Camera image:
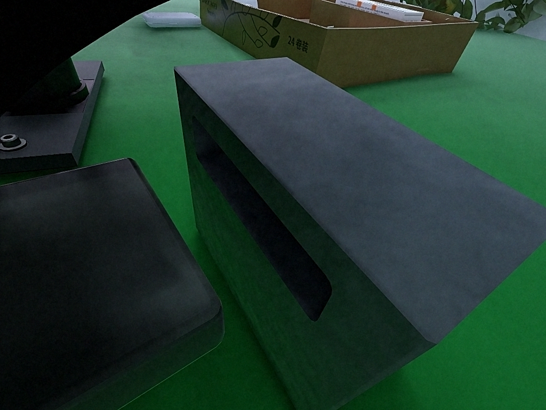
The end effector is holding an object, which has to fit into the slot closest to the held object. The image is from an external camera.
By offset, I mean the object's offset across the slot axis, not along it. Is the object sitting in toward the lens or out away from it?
out
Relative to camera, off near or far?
Far
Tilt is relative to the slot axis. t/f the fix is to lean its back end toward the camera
false
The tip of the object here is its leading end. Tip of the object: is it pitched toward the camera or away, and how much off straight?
Away, 3°
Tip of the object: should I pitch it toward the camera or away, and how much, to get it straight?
Toward, 3°
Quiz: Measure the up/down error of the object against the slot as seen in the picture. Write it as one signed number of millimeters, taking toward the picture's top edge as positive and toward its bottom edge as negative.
-2 mm
